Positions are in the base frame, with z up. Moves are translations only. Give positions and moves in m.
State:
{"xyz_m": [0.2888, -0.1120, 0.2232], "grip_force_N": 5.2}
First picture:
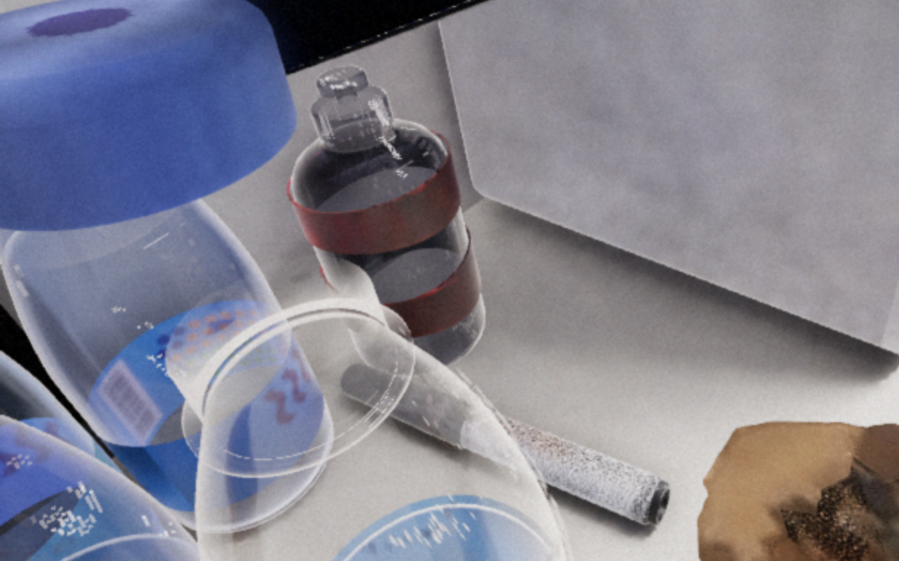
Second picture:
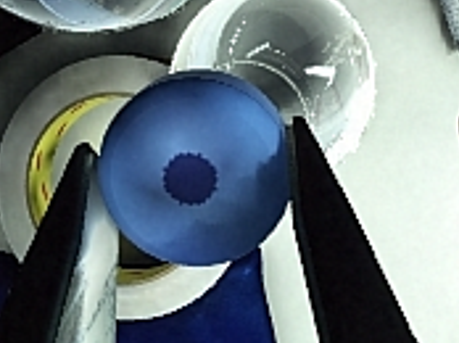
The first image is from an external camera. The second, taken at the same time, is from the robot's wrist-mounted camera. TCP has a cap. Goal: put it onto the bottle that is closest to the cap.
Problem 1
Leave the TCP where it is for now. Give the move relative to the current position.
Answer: [0.0000, 0.0000, 0.0000]
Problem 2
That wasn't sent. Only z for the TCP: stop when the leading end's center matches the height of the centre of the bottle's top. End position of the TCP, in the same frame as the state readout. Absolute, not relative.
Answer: [0.2888, -0.1120, 0.1847]
